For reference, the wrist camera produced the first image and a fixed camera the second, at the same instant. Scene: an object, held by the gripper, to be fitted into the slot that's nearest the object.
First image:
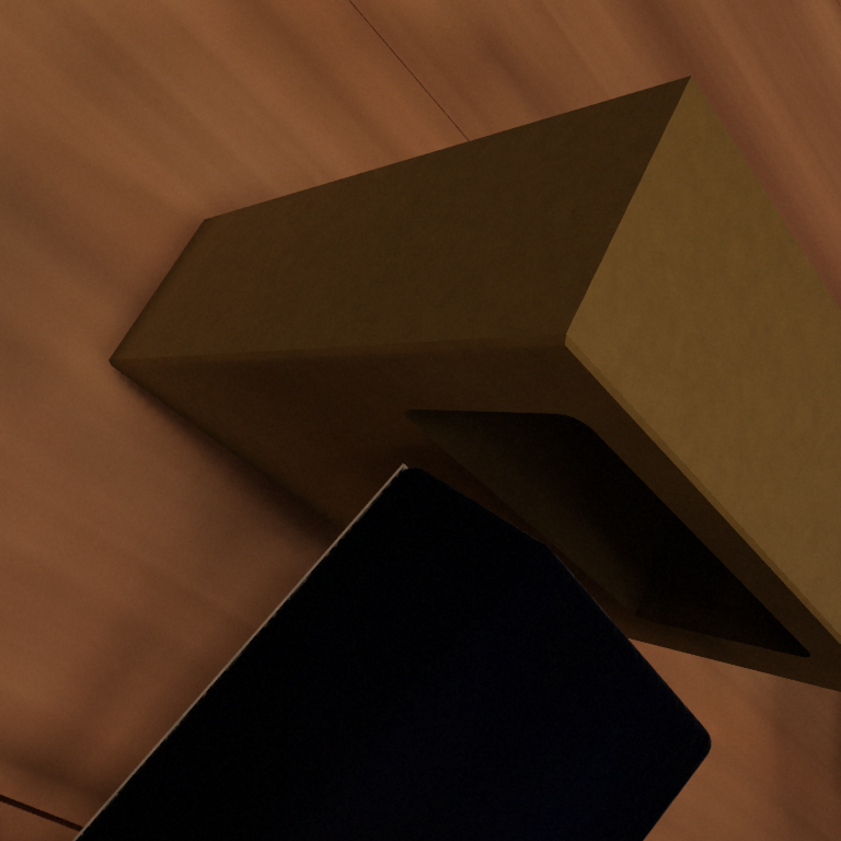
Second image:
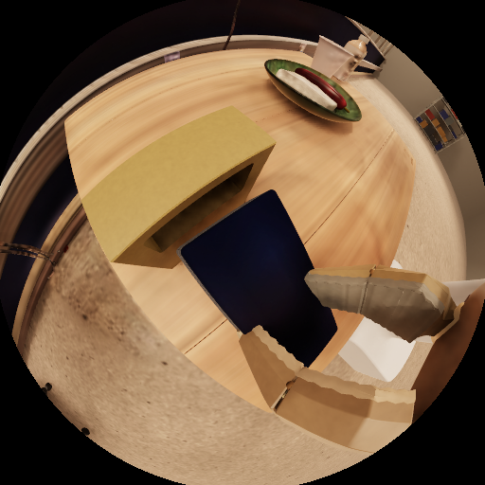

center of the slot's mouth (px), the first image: x=615, y=539
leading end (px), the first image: x=576, y=606
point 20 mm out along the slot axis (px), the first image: x=553, y=683
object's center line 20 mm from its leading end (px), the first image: x=482, y=723
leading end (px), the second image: x=222, y=217
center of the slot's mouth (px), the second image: x=202, y=209
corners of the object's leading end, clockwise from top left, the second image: x=174, y=249, x=249, y=198, x=274, y=186, x=179, y=250
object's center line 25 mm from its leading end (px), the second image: x=247, y=256
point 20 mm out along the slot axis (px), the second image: x=229, y=242
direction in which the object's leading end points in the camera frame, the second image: [-0.51, -0.82, -0.24]
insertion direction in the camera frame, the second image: [-0.65, -0.76, 0.00]
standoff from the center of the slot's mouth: 7.5 mm
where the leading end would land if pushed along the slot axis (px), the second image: x=213, y=206
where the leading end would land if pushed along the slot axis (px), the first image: x=597, y=557

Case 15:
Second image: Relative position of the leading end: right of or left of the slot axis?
right

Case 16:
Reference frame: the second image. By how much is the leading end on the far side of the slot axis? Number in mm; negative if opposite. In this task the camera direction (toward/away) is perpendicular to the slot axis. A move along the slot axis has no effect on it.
9.3

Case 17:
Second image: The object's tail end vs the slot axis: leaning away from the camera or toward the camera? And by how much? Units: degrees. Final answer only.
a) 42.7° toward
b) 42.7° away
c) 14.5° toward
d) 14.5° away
d

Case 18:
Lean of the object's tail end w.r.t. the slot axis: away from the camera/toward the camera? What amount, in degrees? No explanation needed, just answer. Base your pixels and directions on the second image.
away, 14.5°

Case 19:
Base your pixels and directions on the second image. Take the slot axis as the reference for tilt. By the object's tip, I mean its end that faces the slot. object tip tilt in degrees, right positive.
8.3

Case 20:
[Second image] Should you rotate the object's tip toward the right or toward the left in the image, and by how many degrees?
Toward the left, 8.3°

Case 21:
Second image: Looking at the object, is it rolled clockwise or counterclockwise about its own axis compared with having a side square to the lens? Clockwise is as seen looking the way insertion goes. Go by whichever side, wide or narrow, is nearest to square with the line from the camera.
clockwise

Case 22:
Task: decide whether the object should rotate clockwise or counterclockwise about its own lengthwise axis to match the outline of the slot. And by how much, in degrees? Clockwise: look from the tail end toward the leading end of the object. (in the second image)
counterclockwise, 7.7°

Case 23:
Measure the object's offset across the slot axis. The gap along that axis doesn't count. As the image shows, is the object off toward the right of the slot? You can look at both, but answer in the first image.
No

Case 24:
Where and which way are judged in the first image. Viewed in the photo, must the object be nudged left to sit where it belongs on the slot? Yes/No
No

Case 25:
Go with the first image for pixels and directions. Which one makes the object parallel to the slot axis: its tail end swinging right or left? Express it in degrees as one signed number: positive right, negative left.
15.2
